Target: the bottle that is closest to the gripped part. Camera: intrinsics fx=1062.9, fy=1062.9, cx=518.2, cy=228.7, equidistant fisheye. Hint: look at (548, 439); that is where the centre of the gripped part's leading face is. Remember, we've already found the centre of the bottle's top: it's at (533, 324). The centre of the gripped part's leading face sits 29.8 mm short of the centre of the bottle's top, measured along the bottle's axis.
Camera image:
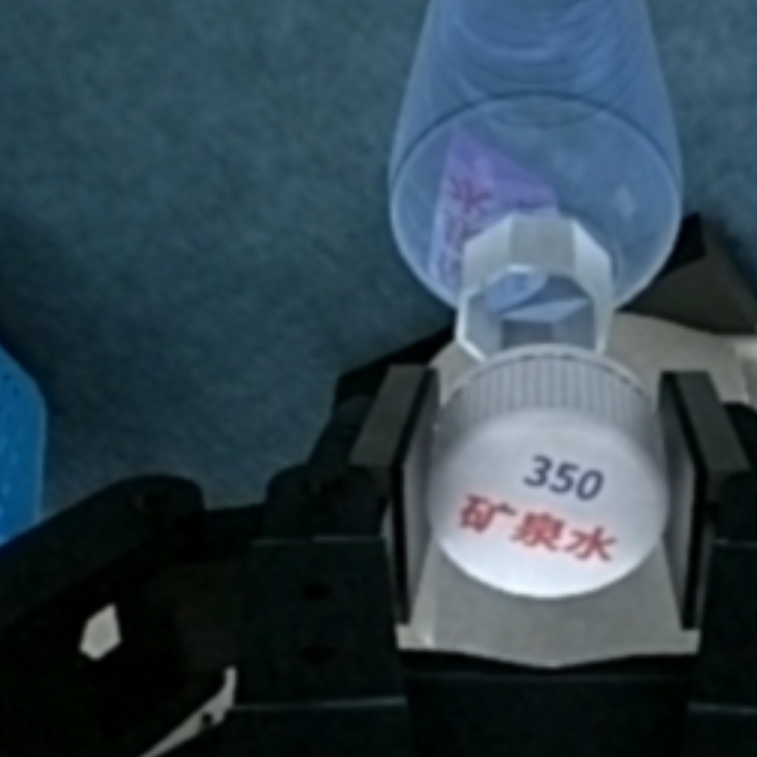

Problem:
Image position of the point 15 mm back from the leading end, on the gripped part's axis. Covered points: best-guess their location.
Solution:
(547, 505)

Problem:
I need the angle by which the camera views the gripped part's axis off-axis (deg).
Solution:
36 deg

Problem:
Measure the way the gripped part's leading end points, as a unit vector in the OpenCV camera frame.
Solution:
[0.03, -0.42, 0.91]

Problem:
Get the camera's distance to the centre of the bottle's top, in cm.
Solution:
17.9 cm

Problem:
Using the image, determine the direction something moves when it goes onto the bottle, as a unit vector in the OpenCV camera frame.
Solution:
[0.02, -0.62, 0.78]

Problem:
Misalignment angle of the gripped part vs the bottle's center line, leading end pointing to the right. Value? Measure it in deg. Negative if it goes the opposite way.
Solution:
0

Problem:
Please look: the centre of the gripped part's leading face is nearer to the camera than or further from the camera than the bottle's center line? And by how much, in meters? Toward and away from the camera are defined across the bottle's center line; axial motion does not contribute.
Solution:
Nearer, 0.0052 m

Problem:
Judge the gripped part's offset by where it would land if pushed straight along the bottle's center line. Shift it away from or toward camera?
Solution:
Away

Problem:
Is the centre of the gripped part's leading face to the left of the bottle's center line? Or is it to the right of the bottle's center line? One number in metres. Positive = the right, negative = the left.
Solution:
0.0024

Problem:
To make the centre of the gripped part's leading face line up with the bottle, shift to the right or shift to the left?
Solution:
Left

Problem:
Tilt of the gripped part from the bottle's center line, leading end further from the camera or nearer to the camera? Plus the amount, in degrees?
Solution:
Further, 14 deg

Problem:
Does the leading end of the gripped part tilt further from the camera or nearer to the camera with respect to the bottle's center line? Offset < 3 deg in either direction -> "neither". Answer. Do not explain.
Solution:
Further

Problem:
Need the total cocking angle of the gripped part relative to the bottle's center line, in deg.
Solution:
14 deg
